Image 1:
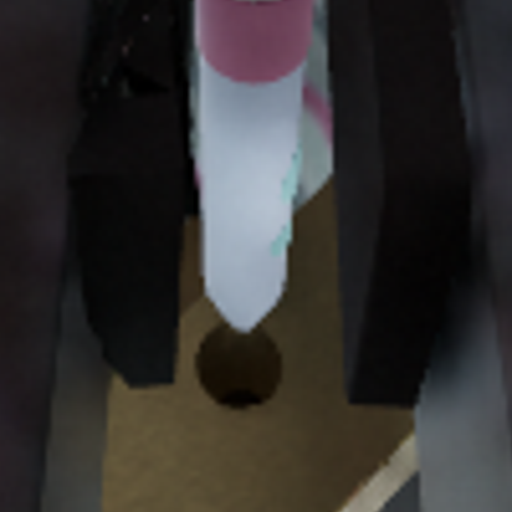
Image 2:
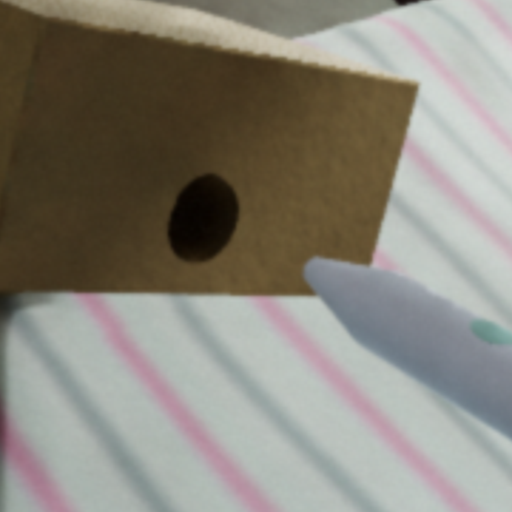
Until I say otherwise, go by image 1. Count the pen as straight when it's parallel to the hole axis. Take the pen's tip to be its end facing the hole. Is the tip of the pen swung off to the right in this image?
No.
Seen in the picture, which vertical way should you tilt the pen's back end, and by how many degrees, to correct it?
Down, 5°
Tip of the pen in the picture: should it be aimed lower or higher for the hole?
higher
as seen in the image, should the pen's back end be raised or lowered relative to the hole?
it should be lowered.
